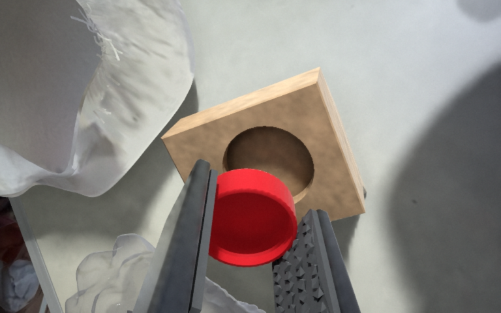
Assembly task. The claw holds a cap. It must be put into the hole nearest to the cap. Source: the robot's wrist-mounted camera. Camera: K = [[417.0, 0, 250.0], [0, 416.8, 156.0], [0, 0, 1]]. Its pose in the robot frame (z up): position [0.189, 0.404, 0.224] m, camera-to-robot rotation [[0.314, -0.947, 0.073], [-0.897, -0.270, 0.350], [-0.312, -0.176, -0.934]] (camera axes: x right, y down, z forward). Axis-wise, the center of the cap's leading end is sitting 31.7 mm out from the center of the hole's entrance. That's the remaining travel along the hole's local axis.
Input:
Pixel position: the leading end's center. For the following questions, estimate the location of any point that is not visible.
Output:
[246, 206]
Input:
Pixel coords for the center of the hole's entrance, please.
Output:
[267, 169]
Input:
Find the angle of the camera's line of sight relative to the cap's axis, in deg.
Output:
38
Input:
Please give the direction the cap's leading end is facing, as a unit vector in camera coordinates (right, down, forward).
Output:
[0.00, -0.51, 0.86]
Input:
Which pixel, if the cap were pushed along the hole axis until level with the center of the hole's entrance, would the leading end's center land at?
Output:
[262, 164]
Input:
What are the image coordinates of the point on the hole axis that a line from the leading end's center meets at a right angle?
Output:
[251, 212]
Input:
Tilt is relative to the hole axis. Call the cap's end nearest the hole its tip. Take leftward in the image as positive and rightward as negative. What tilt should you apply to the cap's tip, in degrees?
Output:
-12°
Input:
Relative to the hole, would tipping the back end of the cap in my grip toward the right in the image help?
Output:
No
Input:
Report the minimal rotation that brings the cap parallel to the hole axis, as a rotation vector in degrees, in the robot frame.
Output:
[-11, 5, -5]
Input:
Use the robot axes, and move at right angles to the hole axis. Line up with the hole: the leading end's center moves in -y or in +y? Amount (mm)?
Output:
2 mm -y
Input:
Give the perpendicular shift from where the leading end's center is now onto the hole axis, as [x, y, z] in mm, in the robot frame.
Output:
[-1.3, -2.0, -1.4]
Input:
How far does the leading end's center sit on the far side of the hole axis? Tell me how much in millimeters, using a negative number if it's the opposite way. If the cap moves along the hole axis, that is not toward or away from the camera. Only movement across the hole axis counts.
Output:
-1
